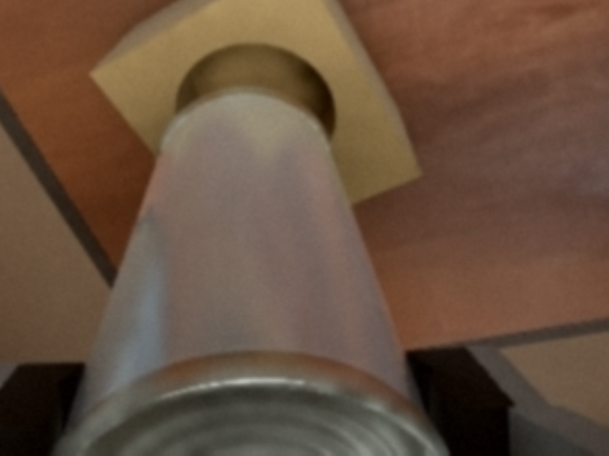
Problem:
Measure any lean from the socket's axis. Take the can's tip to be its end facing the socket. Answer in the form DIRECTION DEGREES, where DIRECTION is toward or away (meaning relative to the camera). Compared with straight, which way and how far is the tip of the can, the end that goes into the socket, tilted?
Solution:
away 8

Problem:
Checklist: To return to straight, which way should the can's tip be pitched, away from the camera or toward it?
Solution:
The tip should be pitched 8° toward the camera.

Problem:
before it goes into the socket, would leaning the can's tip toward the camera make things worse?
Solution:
no

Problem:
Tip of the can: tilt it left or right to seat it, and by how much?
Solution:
Right by 6°

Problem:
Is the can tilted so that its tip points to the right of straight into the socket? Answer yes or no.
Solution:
no

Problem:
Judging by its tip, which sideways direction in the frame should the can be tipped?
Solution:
Right
